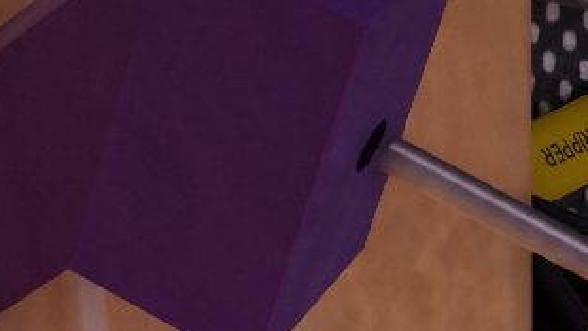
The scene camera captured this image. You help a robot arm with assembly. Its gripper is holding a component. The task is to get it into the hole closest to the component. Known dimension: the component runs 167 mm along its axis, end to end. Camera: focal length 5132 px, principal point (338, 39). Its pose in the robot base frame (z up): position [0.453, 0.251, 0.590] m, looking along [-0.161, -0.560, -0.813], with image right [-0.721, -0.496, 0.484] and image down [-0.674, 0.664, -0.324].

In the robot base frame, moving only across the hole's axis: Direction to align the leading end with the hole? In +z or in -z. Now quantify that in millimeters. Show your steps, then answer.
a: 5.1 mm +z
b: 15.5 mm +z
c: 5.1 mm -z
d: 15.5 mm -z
Move down in the image ≈ 0.2 mm, along [-0.25, 0.83, -0.50]
Move away from the camera ≈ 6.8 mm, along [-0.37, -0.56, -0.74]
z: 0.2 × -0.5 + 6.8 × -0.74 = -5.1 mm
Answer: c
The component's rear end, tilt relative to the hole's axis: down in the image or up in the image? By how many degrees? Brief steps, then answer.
Leading end at (383, 150)
20 mm back along its center line: (525, 224)
If it were straight, that would be at (525, 226)
The difference has a component of 1.4 px up in the image
At about 8.21 px/mm, that's 1.4 / 8.21 = 0.2 mm
Its rear end leans asin(0.2 / 20) = 1° that way, so its leading end points down in the image
Answer: up, 1°
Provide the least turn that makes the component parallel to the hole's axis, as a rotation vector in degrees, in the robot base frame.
[0, -1, 0]
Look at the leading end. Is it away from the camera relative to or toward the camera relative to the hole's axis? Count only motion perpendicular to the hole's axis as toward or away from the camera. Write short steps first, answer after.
Leading end at (383, 150), hole at (371, 145)
Gap along the axis ≈ 3.0 mm
Pushed straight in, it lands at (362, 138)
Its miss has a component of 11.3 px toward the camera
Scale that way ≈ 1.66 px/mm
Offset = 11.3 / 1.66 = 6.8 mm
Answer: toward
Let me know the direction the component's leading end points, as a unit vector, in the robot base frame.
[0.88, -0.01, -0.47]
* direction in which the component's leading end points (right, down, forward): [-0.86, -0.45, 0.24]
